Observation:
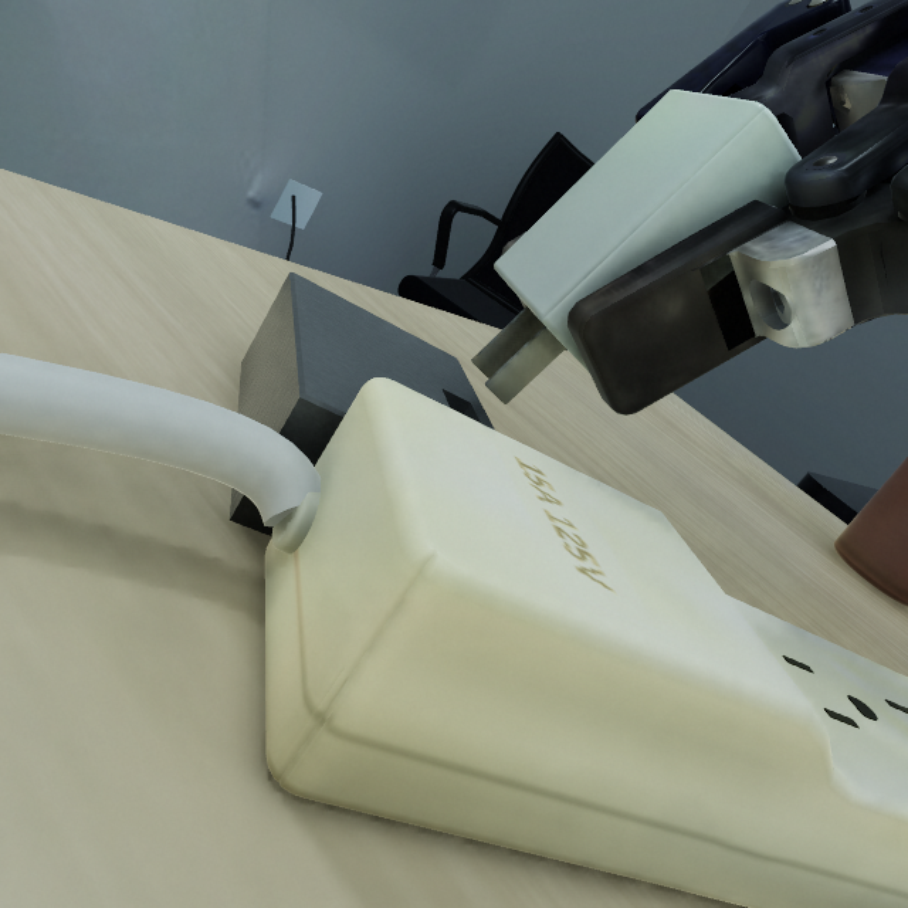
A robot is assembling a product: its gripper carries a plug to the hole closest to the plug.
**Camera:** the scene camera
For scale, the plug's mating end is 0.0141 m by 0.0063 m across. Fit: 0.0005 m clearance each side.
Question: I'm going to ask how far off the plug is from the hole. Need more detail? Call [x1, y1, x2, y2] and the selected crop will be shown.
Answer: [230, 70, 640, 480]
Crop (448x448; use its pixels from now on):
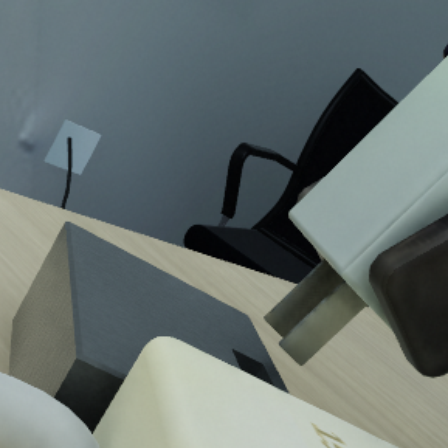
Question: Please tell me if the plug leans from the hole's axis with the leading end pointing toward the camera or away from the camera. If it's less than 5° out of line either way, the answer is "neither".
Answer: Toward
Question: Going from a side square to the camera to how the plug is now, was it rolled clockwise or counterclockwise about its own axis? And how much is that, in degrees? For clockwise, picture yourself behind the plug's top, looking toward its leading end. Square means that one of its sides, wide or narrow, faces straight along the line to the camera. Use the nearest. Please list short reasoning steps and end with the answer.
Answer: Across its leading end, its midline runs from (269, 330) to (292, 352)
Square to the camera, that would run from (269, 329) to (293, 354)
So it's rolled about 25° counterclockwise
Answer: 25° counterclockwise
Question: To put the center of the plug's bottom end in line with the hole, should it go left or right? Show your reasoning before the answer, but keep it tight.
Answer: Leading end at (281, 341), hole at (255, 373)
Gap along the axis ≈ 7.6 mm
Pushed straight in, it lands at (259, 375)
Its miss has a component of 4.8 px right
Scale that way ≈ 5.48 px/mm
Offset = 4.8 / 5.48 = 0.9 mm
Answer: Left
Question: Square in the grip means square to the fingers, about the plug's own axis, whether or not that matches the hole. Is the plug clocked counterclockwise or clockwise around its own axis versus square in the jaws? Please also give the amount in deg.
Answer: 1° clockwise
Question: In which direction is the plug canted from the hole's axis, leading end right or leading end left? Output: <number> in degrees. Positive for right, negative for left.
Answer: -13
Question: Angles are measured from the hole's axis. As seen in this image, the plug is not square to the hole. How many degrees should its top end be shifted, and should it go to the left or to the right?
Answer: 13 degrees, to the left
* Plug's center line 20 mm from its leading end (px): (364, 263)
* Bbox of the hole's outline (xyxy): [231, 347, 281, 399]
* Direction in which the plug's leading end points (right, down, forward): [-0.72, 0.67, 0.19]
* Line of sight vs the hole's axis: 75°
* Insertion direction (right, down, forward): [-0.52, 0.79, 0.31]
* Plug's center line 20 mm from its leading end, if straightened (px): (343, 247)
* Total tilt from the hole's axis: 15°
